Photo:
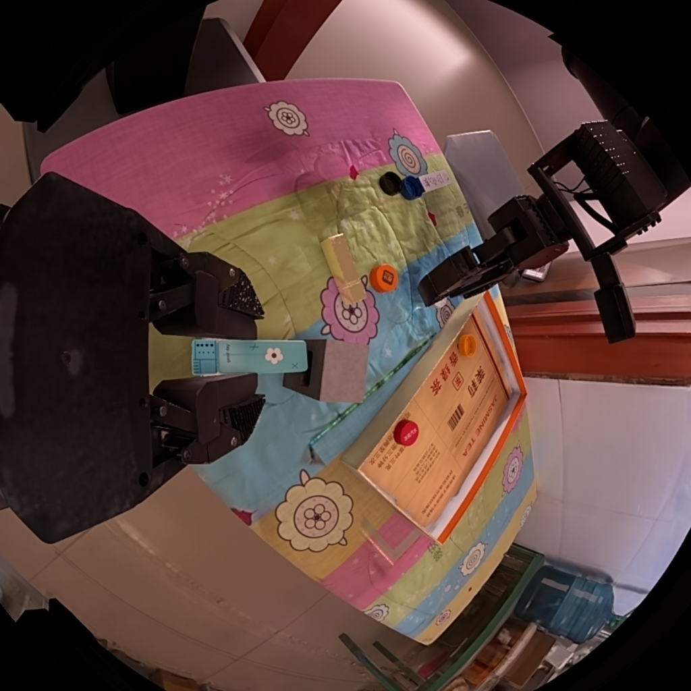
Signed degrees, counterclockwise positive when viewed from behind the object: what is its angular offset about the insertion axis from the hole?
+10
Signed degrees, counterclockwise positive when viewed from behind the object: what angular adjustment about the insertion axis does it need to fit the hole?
-10
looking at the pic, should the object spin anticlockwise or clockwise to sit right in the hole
clockwise
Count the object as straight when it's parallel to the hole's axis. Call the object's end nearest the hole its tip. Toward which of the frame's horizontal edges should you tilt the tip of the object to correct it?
Toward the bottom edge
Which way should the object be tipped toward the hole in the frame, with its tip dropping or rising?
dropping
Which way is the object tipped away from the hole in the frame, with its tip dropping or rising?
rising
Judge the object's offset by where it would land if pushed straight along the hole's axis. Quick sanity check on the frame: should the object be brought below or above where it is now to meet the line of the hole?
Below
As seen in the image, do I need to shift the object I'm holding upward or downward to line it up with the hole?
downward
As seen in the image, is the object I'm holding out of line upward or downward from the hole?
upward
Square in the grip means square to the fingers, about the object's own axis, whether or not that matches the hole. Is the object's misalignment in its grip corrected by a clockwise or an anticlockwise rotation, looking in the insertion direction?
Clockwise
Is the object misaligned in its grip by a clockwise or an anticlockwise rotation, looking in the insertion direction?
Anticlockwise
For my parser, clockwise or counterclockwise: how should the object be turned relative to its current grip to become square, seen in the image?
clockwise
